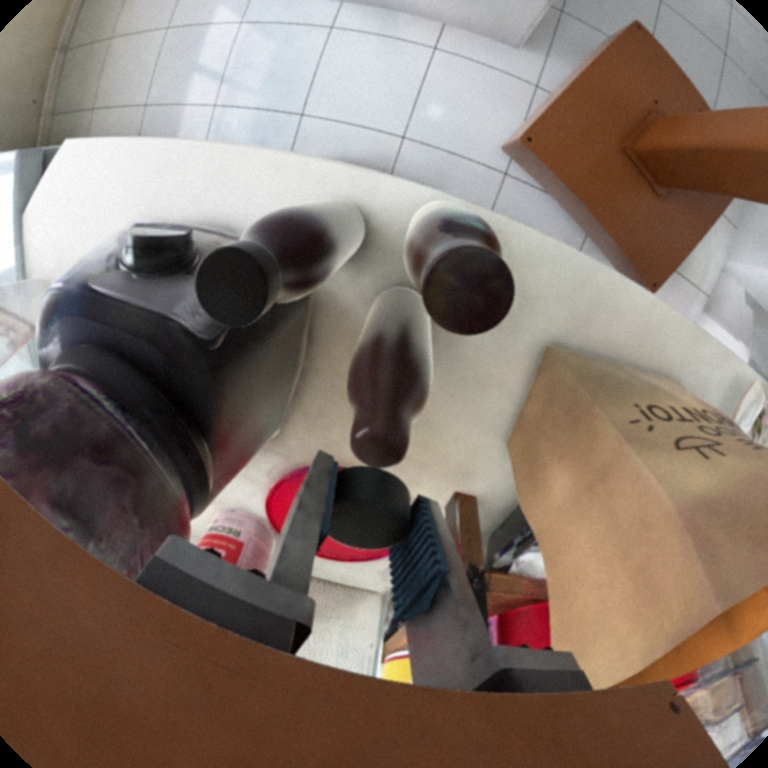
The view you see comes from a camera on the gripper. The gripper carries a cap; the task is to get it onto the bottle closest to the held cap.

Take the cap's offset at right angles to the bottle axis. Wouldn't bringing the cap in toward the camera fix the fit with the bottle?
No

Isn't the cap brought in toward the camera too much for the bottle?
Yes

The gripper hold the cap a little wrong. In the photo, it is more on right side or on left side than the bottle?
Left side

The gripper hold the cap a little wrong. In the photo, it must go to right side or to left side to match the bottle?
Right side
